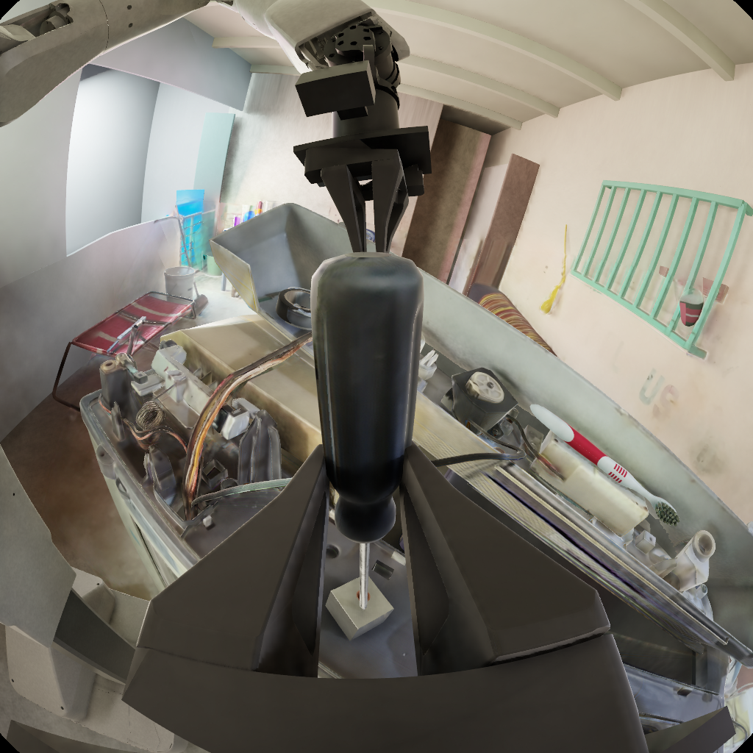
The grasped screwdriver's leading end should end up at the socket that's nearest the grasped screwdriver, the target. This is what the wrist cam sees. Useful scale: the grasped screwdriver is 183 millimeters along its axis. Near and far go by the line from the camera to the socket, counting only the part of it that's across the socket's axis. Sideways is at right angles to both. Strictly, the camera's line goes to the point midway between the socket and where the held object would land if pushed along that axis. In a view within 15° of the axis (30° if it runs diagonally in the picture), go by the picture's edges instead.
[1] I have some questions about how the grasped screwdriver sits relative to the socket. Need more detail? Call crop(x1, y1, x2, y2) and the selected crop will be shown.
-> crop(320, 550, 420, 650)
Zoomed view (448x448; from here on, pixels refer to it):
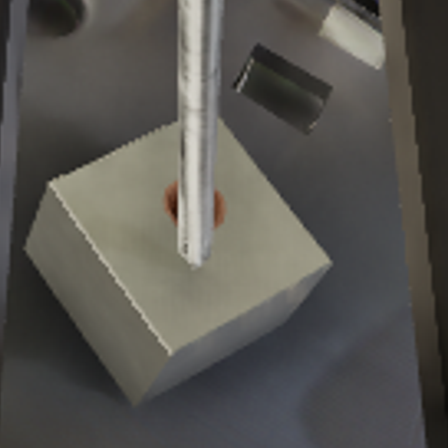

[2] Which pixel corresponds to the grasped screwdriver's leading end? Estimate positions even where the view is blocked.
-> [195, 265]

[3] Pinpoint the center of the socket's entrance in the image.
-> [194, 205]

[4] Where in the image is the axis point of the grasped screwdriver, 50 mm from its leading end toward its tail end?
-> [191, 84]

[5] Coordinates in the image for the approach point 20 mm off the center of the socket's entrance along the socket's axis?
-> [229, 142]

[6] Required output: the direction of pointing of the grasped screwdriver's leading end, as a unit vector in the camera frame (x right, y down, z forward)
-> [-0.02, 0.86, 0.50]

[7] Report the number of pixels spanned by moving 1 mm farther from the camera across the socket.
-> 6.7

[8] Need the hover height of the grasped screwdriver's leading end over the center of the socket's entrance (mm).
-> 1 mm

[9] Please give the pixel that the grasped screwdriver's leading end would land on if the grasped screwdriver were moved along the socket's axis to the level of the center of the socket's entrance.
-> [193, 267]

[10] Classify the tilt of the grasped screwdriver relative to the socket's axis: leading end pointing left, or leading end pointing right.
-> Right

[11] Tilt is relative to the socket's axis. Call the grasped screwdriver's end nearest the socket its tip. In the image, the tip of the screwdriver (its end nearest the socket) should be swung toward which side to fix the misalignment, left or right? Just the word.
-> left

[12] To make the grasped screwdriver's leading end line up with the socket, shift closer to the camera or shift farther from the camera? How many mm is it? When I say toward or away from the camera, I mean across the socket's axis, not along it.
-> Farther, 8 mm

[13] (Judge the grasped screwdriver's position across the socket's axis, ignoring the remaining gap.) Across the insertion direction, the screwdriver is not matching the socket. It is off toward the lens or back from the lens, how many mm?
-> Toward the lens, 8 mm.

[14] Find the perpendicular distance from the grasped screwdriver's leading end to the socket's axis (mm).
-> 9 mm

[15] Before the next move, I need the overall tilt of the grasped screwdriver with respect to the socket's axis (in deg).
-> 12 degrees
